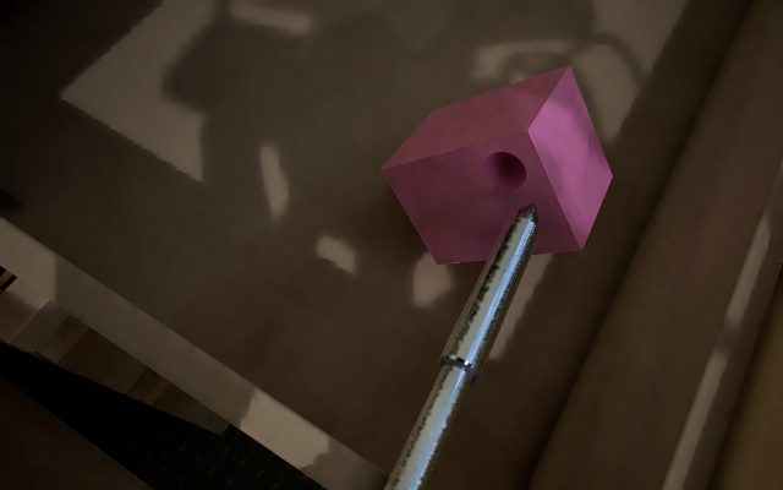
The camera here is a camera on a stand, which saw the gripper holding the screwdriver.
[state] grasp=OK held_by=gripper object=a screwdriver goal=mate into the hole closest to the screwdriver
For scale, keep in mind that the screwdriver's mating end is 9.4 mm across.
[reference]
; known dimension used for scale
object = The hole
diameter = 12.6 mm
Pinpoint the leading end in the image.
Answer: [534, 203]
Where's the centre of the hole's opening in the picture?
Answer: [504, 171]
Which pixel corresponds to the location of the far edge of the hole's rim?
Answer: [496, 186]
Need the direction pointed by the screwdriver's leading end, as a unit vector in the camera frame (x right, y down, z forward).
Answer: [0.44, -0.66, 0.60]
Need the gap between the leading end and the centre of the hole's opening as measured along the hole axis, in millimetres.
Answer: 4
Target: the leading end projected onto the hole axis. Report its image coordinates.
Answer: [499, 178]
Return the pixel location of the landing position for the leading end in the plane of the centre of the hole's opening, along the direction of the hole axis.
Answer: [538, 195]
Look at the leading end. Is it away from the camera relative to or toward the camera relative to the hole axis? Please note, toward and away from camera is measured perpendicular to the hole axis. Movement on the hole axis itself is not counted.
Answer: away
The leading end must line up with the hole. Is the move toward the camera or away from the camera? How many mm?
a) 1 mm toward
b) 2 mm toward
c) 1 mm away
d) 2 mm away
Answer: b
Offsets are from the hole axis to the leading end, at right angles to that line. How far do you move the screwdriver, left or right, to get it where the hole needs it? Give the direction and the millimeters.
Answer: 12 mm left
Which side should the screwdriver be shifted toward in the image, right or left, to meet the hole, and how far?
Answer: Left, 12 mm
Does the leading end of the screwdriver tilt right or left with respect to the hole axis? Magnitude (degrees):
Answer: 3 degrees left
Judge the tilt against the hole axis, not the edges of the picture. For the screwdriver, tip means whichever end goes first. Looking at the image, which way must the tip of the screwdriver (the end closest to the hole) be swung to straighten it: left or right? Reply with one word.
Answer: right
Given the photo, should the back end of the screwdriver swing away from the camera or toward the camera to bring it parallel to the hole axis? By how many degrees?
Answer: 2 degrees toward
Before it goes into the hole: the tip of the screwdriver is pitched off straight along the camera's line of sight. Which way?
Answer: Toward the lens
